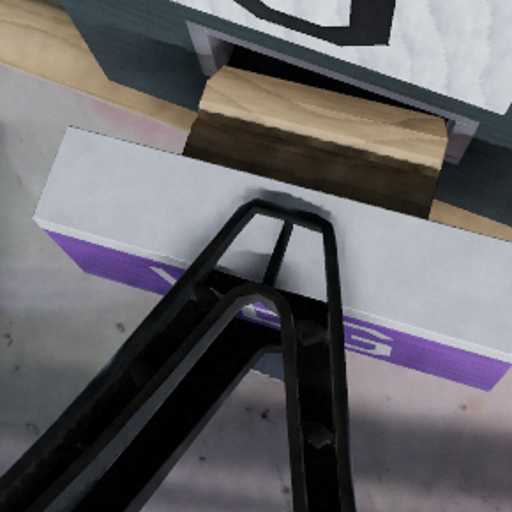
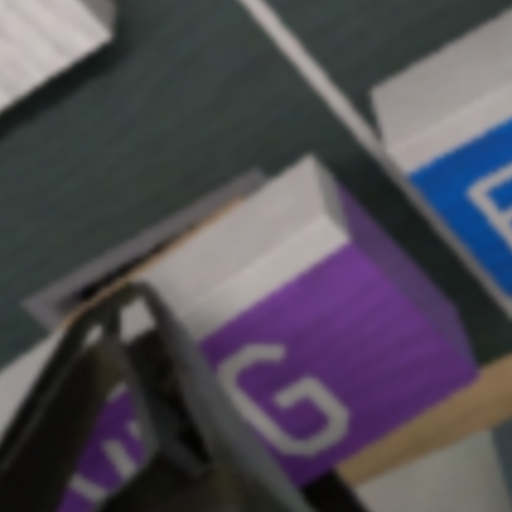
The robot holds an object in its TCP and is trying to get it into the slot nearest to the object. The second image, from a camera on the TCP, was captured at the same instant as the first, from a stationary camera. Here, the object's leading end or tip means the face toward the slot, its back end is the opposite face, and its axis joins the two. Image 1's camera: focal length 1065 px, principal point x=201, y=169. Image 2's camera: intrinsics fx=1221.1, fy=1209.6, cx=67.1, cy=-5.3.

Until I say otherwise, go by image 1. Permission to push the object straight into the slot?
No. Tilt the object's back end 4° left and 6° farther from the camera, pivoting on its leading end. Twist it 3° clockwise, as seen from its back end. Shift the object 1.4 mm left and 3.0 mm farther from the camera. Then slide it straight in.

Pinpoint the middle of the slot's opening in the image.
x=328, y=95

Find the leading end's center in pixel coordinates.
x=332, y=108

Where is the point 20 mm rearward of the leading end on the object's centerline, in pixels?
x=299, y=217

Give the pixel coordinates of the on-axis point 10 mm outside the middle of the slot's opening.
x=307, y=148

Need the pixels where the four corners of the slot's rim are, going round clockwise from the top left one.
x=209, y=35, x=452, y=120, x=439, y=151, x=221, y=74

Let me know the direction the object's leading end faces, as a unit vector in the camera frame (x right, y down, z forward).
[0.31, -0.91, 0.28]

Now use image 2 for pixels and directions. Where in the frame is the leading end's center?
x=182, y=285

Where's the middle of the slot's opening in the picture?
x=183, y=288

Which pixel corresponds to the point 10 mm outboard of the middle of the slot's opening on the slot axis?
x=185, y=331

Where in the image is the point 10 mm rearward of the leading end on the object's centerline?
x=184, y=322

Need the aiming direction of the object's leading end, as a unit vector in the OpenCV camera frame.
[0.06, -0.38, 0.92]

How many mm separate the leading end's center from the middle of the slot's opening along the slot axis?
2.6 mm

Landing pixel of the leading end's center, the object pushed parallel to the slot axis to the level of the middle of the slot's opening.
x=182, y=274

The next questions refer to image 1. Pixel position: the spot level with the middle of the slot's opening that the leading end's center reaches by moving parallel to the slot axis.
x=337, y=94
